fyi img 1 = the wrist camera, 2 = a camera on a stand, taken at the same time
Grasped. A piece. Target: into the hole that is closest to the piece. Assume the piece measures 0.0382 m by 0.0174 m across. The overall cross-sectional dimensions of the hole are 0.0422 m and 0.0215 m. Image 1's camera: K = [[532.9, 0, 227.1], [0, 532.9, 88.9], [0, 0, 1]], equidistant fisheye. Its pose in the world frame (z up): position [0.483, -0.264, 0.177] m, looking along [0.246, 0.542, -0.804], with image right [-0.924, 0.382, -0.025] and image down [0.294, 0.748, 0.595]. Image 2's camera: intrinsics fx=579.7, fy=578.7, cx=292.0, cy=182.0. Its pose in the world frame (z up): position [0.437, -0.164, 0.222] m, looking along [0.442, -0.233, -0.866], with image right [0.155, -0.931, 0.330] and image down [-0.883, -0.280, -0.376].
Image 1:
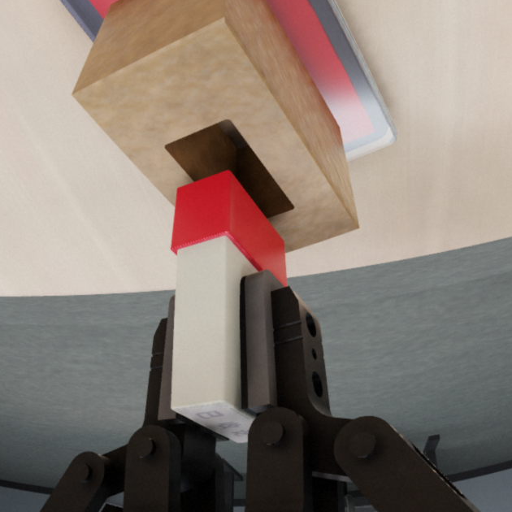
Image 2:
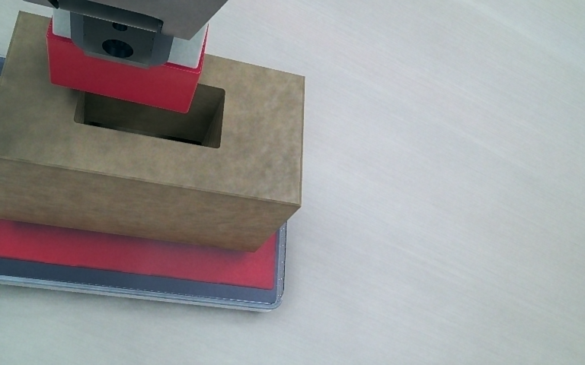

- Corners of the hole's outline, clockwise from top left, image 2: (86, 59), (225, 89), (219, 149), (72, 122)
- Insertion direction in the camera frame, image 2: [-0.33, 0.38, 0.87]
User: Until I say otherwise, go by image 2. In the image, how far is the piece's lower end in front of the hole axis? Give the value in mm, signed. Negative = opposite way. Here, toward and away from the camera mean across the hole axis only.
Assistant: -4.7
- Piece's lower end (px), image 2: (126, 74)
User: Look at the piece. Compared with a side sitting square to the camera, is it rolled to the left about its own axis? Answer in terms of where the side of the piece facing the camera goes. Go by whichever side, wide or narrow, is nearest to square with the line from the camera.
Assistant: Yes
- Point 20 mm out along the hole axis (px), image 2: (162, 68)
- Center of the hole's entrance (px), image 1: (232, 179)
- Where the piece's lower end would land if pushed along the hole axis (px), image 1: (233, 202)
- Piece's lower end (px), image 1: (233, 216)
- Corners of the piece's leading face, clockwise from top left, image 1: (175, 187), (229, 168), (285, 241), (236, 256)
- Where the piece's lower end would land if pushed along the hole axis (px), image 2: (124, 84)
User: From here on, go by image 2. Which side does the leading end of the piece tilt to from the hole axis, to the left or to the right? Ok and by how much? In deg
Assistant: Right, 1°
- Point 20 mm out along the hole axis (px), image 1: (231, 232)
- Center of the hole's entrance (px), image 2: (153, 104)
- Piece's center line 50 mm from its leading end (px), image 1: (232, 370)
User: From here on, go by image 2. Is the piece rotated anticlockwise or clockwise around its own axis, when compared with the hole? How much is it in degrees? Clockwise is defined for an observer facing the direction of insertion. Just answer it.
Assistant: Clockwise, 2°
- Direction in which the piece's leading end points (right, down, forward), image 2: [-0.32, 0.37, 0.87]
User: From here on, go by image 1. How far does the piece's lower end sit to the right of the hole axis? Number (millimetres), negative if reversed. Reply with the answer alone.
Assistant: 0.4
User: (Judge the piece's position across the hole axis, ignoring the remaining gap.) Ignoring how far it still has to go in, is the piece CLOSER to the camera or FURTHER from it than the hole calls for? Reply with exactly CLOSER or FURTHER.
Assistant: FURTHER
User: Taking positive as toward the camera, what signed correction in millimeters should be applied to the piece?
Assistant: +10.4 mm
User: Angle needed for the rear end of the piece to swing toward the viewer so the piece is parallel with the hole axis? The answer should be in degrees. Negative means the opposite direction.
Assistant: 0
